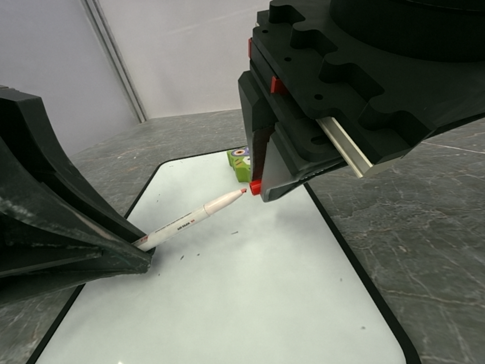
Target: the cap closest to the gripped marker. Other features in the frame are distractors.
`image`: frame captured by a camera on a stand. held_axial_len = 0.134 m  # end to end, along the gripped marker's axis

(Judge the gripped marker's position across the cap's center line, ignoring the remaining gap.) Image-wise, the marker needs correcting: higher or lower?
Lower
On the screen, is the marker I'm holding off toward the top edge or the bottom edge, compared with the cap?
top
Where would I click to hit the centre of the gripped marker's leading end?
[246, 189]
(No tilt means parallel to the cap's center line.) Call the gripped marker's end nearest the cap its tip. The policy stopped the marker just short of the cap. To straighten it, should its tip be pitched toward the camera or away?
Its tip should be pitched away from the camera.
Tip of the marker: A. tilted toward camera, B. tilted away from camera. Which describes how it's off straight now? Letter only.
A
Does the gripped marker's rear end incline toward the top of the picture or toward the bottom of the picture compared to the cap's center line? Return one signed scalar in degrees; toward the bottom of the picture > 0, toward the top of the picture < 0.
11
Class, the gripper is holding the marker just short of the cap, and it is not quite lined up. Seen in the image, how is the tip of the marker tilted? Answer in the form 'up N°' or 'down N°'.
up 11°
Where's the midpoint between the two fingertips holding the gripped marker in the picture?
[148, 246]
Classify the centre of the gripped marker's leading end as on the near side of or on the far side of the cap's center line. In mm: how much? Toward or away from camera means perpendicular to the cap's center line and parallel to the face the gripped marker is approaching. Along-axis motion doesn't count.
Hard to tell from this view: somewhere between 15 mm to the near side and 7 mm to the far side. A closer look or another angle would help.
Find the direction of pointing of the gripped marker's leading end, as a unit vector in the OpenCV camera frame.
[0.88, -0.48, -0.03]
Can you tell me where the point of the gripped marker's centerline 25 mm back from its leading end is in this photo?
[216, 205]
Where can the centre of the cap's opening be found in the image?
[251, 189]
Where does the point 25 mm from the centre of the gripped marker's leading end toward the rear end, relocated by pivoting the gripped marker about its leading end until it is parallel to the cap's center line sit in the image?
[213, 199]
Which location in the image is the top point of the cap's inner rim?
[249, 183]
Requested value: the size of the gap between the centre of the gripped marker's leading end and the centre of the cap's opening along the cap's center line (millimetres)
4 mm
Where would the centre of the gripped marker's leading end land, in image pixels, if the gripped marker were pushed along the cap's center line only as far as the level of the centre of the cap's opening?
[251, 187]
